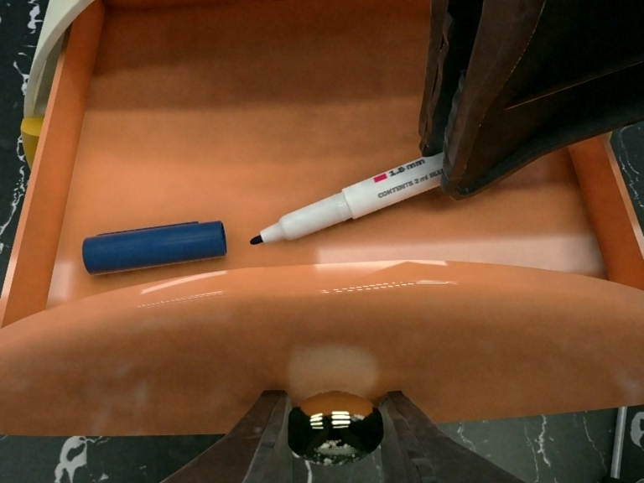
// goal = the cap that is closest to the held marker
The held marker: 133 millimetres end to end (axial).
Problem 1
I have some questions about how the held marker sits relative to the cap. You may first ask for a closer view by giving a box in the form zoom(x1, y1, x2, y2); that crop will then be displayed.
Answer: zoom(190, 170, 360, 340)
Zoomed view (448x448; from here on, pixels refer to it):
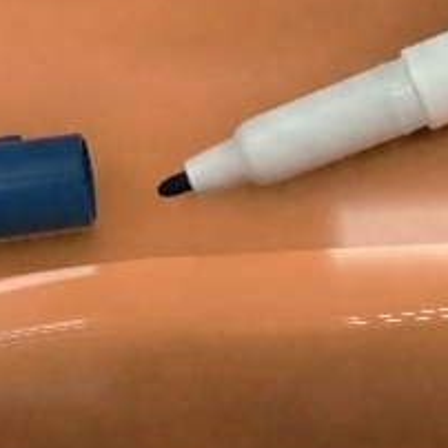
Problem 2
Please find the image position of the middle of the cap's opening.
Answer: [89, 180]
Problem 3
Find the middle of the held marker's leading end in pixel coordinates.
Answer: [157, 192]
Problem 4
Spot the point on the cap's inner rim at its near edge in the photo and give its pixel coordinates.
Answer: [84, 180]
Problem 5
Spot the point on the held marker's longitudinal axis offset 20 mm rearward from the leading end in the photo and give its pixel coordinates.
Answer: [315, 130]
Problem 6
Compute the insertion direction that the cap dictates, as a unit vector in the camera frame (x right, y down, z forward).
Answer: [-0.99, 0.13, -0.05]
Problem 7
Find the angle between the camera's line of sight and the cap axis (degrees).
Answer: 84 deg
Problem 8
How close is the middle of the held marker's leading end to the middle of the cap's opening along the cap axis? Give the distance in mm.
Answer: 7.3 mm
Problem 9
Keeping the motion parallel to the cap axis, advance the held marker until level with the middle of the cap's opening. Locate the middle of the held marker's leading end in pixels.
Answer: [95, 200]
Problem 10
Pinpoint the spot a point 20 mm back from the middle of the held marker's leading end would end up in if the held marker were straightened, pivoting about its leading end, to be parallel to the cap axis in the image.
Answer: [326, 170]
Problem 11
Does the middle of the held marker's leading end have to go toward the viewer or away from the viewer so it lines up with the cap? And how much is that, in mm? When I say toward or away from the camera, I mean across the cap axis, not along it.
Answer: Unclear from this view: probably between 11.0 mm toward and 1.0 mm toward. I'd look again from closer, or from another side.
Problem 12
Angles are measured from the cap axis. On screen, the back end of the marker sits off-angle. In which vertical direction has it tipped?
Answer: Up
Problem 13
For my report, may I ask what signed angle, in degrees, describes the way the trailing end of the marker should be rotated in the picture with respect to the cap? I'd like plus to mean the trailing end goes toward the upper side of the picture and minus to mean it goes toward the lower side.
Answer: -14°
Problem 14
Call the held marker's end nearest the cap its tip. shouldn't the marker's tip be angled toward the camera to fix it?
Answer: yes
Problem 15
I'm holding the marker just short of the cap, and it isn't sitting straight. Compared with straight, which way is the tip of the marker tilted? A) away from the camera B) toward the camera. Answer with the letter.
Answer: A
